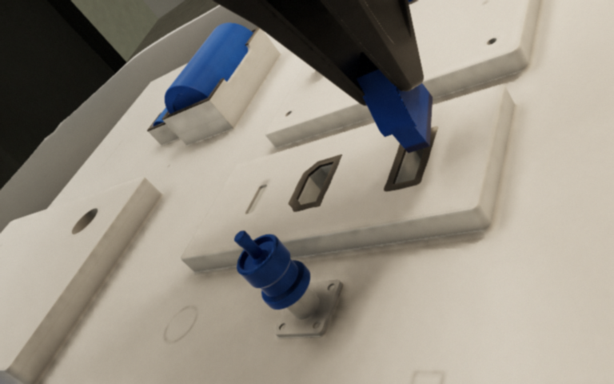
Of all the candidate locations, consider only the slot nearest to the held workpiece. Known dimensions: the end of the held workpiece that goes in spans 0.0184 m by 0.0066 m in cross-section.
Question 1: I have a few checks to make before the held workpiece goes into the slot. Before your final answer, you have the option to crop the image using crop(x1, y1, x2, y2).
crop(340, 10, 560, 230)
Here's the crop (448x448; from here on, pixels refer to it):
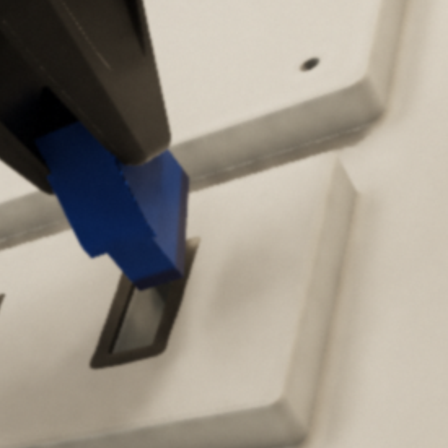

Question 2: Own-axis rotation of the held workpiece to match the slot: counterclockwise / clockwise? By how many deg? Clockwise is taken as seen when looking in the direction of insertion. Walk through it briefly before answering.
Across its lower end, its midline runs from [143, 240] to [186, 225]
Matched to the slot, that would run from [143, 238] to [186, 227]
So it's rolled about 6° counterclockwise
Answer: clockwise, 6 degrees

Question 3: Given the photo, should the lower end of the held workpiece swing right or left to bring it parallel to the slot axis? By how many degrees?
left, 4 degrees

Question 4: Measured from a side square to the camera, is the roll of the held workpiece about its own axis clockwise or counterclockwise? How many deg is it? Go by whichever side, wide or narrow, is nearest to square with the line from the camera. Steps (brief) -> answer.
Across its lower end, its midline runs from [143, 240] to [186, 225]
Square to the camera, that would run from [145, 248] to [184, 218]
So it's rolled about 29° clockwise
Answer: clockwise, 29 degrees

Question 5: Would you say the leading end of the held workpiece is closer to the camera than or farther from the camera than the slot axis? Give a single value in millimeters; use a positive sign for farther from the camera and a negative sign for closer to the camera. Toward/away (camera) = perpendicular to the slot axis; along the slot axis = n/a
-4.3

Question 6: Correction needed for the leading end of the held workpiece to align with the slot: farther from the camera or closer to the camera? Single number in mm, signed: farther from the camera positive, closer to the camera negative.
4.3

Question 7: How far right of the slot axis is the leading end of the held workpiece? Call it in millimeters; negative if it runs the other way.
7.4

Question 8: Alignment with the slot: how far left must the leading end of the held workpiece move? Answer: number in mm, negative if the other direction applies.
7.4

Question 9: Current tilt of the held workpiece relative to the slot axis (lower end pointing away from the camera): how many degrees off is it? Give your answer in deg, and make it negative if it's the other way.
9

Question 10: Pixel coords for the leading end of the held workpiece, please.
[164, 233]

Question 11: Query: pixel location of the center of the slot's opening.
[145, 302]

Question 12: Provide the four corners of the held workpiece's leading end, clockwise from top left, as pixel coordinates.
[147, 192], [189, 177], [183, 277], [138, 291]

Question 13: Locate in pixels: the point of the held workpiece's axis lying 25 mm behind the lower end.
[68, 108]

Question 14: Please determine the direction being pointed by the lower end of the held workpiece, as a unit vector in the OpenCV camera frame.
[0.59, 0.55, 0.59]

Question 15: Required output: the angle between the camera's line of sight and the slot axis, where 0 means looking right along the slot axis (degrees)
58 degrees

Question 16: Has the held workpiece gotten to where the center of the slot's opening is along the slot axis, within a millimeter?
no

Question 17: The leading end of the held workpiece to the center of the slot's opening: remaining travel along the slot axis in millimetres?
10.3 mm

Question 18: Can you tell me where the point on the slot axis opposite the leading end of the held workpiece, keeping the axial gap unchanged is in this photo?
[110, 250]

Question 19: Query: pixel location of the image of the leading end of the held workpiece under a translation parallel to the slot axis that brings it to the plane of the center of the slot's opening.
[199, 286]
